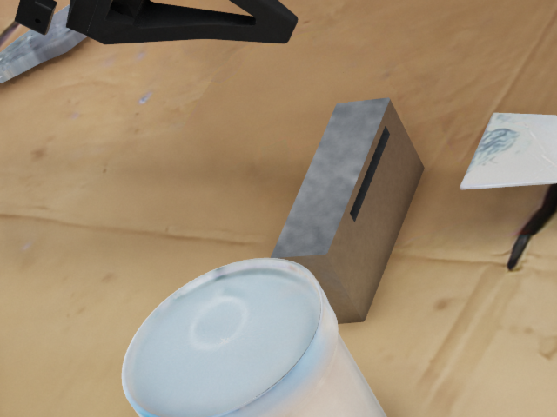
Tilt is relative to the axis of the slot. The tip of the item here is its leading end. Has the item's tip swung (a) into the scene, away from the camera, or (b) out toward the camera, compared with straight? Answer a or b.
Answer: b
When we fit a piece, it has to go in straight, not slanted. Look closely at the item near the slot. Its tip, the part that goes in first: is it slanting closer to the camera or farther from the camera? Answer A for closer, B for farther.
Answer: A
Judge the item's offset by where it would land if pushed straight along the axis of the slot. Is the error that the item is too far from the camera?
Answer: No
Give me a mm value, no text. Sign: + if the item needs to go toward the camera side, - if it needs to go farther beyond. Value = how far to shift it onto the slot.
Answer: -4.2
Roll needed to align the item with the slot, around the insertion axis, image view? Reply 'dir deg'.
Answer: ccw 5
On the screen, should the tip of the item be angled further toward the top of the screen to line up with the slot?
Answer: No
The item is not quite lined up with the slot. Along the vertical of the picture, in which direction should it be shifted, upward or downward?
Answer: Downward
